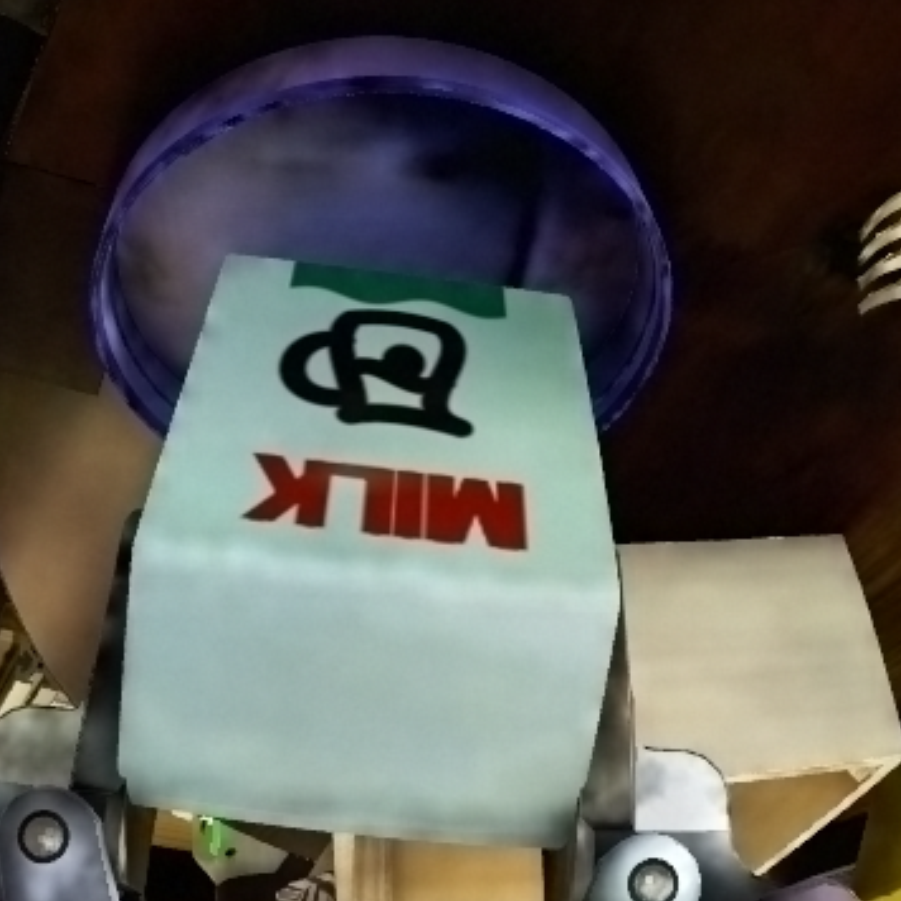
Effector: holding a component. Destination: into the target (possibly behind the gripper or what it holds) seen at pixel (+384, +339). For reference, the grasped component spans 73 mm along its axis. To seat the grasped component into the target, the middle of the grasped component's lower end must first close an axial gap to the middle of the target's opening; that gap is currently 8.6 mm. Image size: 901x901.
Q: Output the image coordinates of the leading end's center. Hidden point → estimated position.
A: (384, 400)
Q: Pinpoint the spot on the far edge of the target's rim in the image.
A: (390, 506)
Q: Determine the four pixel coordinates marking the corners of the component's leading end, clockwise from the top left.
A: (227, 249), (579, 292), (510, 522), (221, 489)
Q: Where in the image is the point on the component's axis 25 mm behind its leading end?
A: (377, 517)
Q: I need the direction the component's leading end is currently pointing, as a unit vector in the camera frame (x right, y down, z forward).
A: [0.08, -0.65, 0.75]
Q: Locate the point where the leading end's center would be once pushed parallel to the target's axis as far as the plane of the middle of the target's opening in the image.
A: (382, 361)
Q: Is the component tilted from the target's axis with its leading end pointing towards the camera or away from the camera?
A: Away
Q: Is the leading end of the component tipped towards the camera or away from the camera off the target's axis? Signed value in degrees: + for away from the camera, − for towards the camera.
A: 7.8
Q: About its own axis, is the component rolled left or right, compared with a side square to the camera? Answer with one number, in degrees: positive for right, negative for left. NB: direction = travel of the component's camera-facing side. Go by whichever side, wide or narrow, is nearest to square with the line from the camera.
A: 4.6
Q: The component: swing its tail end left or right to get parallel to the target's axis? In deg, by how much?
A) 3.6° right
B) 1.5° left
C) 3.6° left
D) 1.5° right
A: A
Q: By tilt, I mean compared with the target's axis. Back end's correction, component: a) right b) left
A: a
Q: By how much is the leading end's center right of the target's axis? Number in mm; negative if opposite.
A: -0.4
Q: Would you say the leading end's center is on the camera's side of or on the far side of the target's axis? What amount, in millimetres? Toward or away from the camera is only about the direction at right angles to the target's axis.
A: 5.1 mm to the far side
